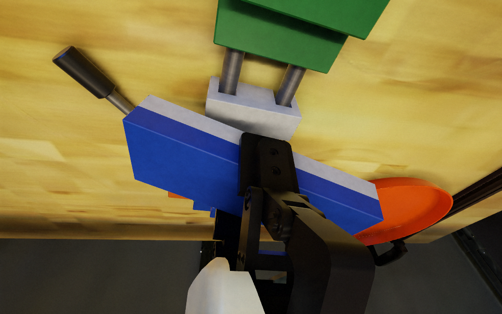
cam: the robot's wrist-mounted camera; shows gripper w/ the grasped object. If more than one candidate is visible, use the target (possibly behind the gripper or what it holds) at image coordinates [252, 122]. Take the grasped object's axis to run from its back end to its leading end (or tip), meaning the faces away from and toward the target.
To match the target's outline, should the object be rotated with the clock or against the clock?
against

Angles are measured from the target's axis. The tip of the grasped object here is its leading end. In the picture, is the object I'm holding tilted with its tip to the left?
No

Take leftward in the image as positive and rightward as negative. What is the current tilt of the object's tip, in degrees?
-14°

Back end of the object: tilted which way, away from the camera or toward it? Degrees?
Toward the camera, 3°

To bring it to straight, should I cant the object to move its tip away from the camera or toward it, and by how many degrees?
Tip toward the camera, 3°

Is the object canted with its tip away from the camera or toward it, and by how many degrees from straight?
Tip away from the camera, 3°

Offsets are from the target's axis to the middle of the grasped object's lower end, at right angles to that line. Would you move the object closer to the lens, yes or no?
Yes

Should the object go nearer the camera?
Yes

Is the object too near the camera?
No
